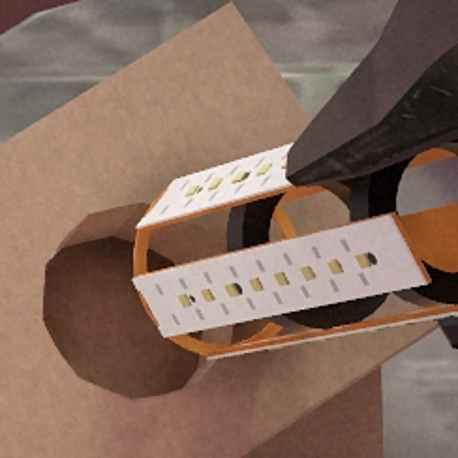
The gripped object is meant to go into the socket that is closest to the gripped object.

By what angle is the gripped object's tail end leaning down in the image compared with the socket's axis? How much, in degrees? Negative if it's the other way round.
4
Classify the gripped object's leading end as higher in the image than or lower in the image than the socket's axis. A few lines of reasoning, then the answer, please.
Leading end at [217, 265], socket at [139, 300]
Gap along the axis ≈ 7.8 mm
Pushed straight in, it lands at [209, 272]
Its miss has a component of 29.9 px up in the image
Scale that way ≈ 4.63 px/mm
Offset = 29.9 / 4.63 = 6.5 mm
Answer: Higher
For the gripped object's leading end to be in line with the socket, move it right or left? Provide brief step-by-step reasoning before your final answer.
Leading end at [217, 265], socket at [139, 300]
Gap along the axis ≈ 7.8 mm
Pushed straight in, it lands at [209, 272]
Its miss has a component of 70.3 px right
Scale that way ≈ 4.64 px/mm
Offset = 70.3 / 4.64 = 15.2 mm
Answer: Left
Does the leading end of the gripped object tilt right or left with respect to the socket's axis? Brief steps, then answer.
Leading end at [217, 265]
50 mm back along its center line: [330, 237]
If it were straight, that would be at [268, 215]
The difference has a component of 63.5 px right
At about 5.01 px/mm, that's 63.5 / 5.01 = 12.7 mm
Its tail end leans asin(12.7 / 50) = 15° that way, so its leading end points left
Answer: Left
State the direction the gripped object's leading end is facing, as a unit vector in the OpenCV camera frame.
[-0.38, 0.09, 0.92]
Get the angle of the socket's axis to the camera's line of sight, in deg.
15
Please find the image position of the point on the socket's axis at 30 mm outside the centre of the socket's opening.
[166, 273]
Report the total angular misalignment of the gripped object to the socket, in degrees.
15
